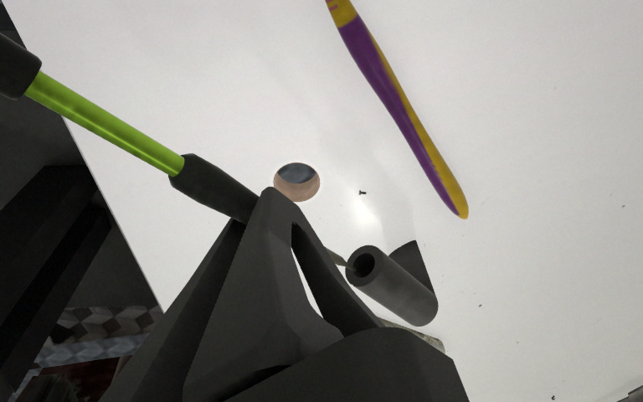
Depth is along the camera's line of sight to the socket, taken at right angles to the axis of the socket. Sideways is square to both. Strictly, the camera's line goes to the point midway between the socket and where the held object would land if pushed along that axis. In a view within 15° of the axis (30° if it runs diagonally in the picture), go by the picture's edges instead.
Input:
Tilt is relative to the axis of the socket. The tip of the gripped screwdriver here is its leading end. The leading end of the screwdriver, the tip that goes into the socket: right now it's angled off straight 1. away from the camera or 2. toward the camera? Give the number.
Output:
1
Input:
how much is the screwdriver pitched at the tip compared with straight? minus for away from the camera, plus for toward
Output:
-5.0°
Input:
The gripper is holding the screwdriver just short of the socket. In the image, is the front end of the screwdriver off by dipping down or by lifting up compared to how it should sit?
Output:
up
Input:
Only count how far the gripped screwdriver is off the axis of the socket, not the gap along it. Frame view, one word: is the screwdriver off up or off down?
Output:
down
